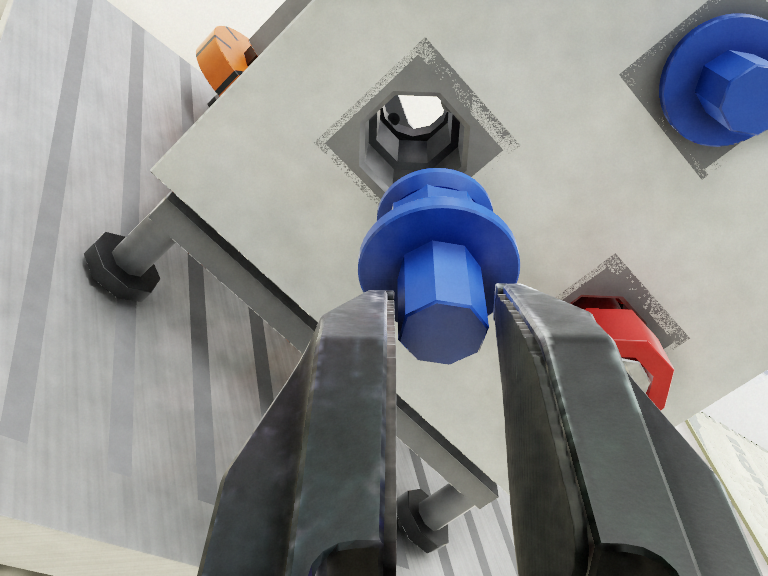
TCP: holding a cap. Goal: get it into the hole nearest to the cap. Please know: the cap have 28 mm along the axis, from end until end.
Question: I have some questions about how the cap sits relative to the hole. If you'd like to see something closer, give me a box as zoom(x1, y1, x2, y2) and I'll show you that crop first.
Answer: zoom(250, 20, 610, 380)
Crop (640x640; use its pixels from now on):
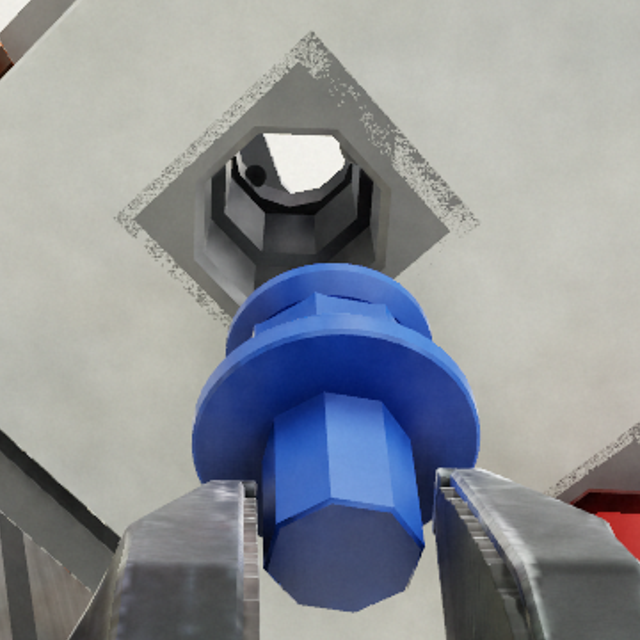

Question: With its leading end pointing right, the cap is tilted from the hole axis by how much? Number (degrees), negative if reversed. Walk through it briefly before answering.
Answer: Leading end at (327, 338)
20 mm back along its center line: (338, 487)
If it were straight, that would be at (332, 437)
The difference has a component of 5.6 px right
At about 13.16 px/mm, that's 5.6 / 13.16 = 0.4 mm
Its rear end leans asin(0.4 / 20) = 1° that way, so its leading end points left
Answer: -1

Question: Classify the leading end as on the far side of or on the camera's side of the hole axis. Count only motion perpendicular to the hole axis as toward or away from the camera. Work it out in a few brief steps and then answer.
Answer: Leading end at (327, 338), hole at (292, 224)
Gap along the axis ≈ 28.9 mm
Pushed straight in, it lands at (322, 238)
Its miss has a component of 15.1 px away from the camera
Scale that way ≈ 9.05 px/mm
Offset = 15.1 / 9.05 = 1.7 mm
Answer: far side

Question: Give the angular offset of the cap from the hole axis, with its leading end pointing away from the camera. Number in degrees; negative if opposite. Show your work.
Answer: Leading end at (327, 338)
20 mm back along its center line: (338, 487)
If it were straight, that would be at (332, 437)
The difference has a component of 53.7 px away from the camera
At about 11.7 px/mm, that's 53.7 / 11.7 = 4.6 mm
Its rear end leans asin(4.6 / 20) = 13° that way, so its leading end points towards the camera
Answer: -13
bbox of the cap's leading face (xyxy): [230, 254, 424, 414]
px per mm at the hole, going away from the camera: 9.1
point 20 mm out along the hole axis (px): (291, 287)
